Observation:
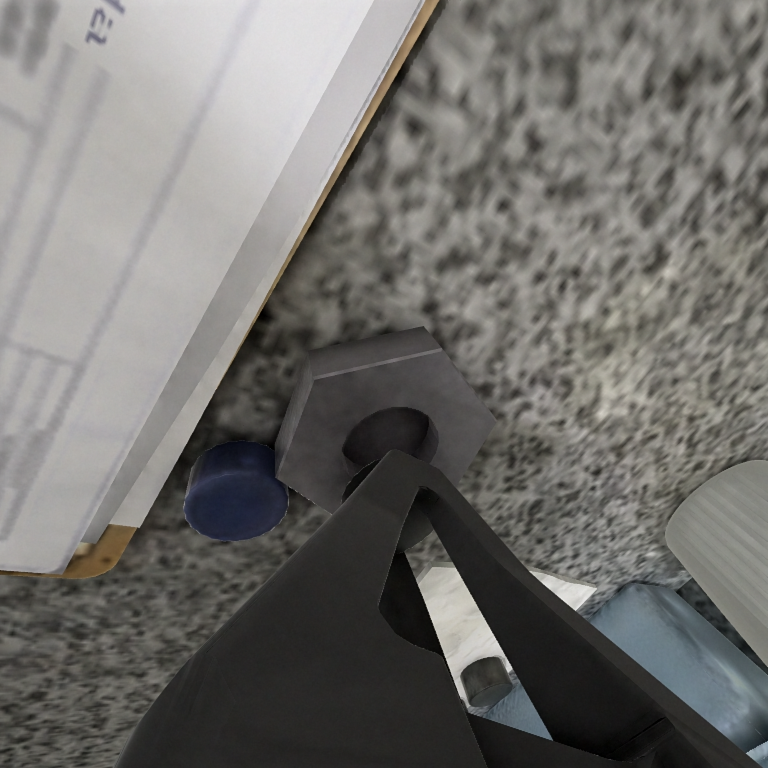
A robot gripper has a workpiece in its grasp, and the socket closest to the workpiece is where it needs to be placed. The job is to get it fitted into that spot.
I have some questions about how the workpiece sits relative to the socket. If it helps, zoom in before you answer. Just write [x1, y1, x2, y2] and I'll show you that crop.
[280, 370, 480, 570]
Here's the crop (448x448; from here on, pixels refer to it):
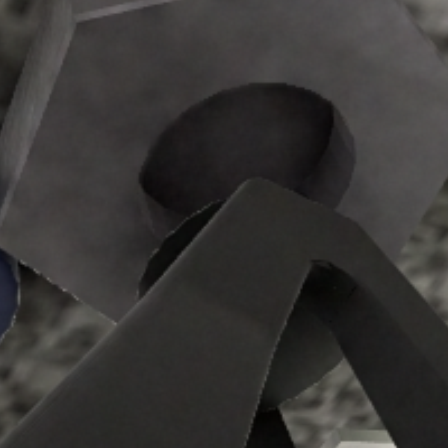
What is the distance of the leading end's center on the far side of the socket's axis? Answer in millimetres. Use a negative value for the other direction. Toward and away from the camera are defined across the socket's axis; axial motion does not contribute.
8.2
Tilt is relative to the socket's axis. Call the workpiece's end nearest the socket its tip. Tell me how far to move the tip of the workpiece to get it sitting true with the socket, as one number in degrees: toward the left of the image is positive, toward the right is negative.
-9°
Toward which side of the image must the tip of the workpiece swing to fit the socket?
Right
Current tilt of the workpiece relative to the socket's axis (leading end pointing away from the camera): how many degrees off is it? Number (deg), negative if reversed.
-9
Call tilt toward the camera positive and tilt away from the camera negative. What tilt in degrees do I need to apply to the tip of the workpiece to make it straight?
-9°
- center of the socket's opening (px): [249, 178]
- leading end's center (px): [231, 261]
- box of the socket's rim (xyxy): [137, 82, 355, 262]
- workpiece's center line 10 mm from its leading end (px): [269, 328]
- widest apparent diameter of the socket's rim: 226 px
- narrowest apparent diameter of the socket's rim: 170 px
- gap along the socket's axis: 3.6 mm
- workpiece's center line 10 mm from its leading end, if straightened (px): [252, 327]
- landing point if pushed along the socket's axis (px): [224, 240]
